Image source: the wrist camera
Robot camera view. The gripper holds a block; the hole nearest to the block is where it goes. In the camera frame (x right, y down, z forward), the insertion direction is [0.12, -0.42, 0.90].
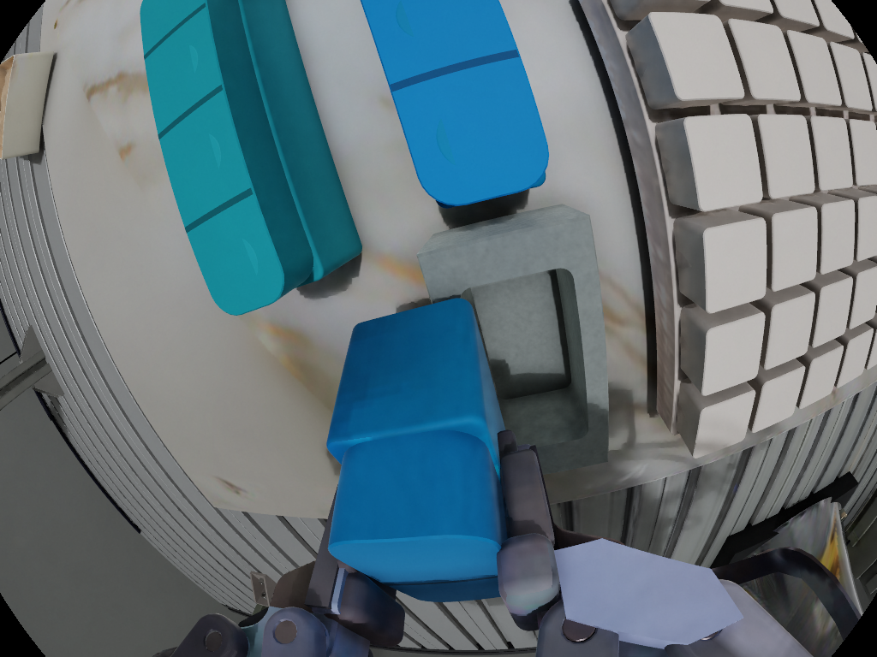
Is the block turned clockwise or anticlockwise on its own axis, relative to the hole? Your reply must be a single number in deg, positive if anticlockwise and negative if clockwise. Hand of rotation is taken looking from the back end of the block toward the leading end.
-1

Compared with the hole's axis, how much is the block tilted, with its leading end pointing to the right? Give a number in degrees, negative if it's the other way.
-7

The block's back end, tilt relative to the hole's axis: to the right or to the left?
Right

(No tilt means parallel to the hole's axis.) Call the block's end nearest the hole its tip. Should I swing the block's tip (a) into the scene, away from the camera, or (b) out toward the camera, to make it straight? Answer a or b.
a

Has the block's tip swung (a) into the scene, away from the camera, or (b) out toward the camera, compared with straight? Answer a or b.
b

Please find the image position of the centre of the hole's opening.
[533, 373]

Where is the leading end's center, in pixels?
[441, 393]

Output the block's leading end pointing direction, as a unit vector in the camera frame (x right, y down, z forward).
[-0.01, -0.60, 0.80]

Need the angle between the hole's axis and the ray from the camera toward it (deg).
33

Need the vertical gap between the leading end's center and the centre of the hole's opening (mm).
10

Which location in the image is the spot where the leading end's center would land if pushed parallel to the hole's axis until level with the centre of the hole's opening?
[444, 377]

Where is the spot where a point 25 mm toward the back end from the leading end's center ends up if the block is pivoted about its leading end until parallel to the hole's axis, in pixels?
[429, 450]
